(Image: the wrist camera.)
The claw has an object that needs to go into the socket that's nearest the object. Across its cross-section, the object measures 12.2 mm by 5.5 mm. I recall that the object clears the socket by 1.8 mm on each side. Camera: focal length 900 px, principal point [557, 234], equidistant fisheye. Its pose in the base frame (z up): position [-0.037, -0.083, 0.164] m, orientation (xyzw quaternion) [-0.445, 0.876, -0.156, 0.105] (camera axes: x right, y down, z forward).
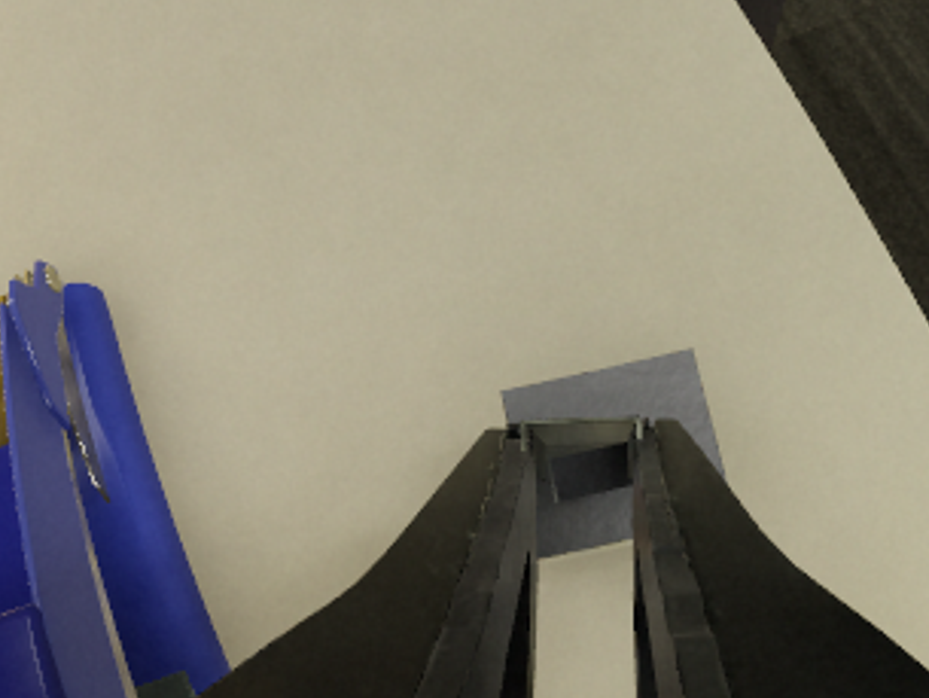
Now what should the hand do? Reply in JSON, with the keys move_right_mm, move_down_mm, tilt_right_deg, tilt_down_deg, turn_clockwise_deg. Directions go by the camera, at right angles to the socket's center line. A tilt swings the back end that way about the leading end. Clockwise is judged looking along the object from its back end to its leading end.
{"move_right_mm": 2.2, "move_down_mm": -0.5, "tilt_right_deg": 0, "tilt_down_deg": -5, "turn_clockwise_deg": -11}
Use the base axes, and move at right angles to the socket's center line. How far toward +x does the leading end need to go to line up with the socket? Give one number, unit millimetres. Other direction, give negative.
-0.9
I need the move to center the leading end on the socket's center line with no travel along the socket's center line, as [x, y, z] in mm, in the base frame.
[-0.9, -2.0, 0.0]
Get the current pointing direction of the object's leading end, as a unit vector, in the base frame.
[0.06, -0.05, -1.00]
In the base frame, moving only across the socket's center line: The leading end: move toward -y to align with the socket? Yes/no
yes
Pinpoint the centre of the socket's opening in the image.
[602, 459]
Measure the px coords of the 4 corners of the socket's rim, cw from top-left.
[541, 441], [648, 417], [663, 478], [555, 502]
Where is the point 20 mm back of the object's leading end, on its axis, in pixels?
[584, 452]
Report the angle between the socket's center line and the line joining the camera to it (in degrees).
7°
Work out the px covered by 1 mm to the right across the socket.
7.0
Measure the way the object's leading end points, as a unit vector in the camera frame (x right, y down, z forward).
[0.05, 0.29, 0.96]
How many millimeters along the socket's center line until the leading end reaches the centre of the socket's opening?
Can't tell exactly from nearly end-on: about 0 to 13 mm. A look from the side would settle it.
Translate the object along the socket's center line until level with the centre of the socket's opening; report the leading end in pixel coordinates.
[587, 463]
